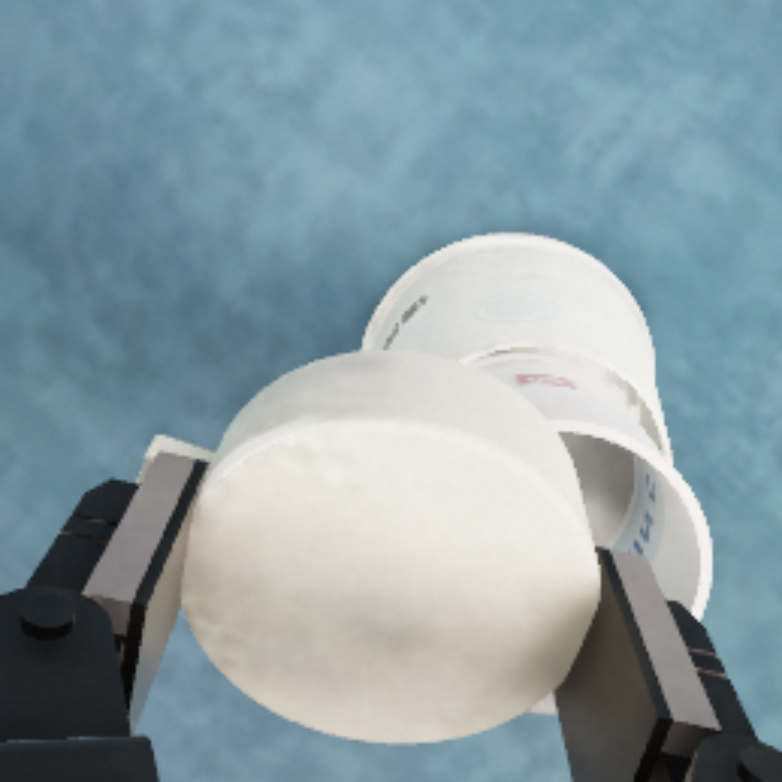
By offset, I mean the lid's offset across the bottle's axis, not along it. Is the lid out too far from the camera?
No
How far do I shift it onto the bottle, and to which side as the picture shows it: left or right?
21 mm to the right
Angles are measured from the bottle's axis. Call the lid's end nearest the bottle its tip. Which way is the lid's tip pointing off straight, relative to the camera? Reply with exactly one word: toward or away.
toward
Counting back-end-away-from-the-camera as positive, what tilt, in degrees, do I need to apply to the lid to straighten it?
-16 degrees
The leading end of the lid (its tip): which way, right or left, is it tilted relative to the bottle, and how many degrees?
Right, 6°
